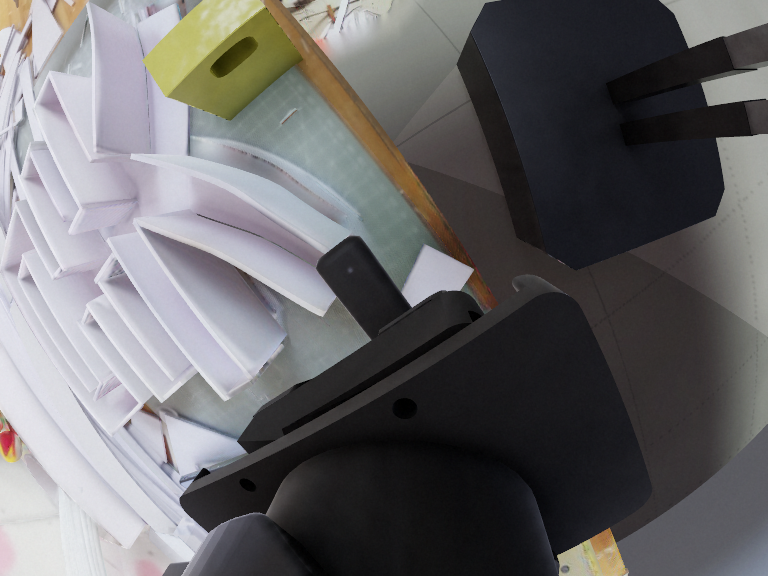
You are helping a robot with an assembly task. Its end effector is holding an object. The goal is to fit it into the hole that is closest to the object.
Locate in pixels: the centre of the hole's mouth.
(234,57)

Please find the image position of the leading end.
(334,247)

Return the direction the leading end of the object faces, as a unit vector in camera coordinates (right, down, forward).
[-0.59, -0.79, -0.13]

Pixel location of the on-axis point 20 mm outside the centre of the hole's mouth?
(254,83)

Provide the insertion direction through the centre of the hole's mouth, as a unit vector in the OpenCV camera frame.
[-0.60, -0.78, -0.20]

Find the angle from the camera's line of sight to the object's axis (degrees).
87

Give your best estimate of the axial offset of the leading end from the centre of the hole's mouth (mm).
106.0

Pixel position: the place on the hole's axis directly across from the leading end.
(364,224)

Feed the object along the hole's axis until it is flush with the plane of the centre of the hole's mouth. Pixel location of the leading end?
(205,76)

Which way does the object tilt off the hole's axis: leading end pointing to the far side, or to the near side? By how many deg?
4 degrees to the far side

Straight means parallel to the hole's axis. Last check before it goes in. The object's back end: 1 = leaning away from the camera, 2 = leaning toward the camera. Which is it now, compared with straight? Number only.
2

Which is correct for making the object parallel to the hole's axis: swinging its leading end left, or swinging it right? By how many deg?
1 degree left

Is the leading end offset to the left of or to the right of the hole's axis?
Left

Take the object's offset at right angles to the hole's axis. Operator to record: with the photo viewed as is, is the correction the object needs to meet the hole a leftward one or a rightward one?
Rightward

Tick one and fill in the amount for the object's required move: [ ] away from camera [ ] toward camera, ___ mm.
Away from camera, 2.1 mm

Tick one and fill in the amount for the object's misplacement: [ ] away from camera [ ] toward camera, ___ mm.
Toward camera, 2.1 mm
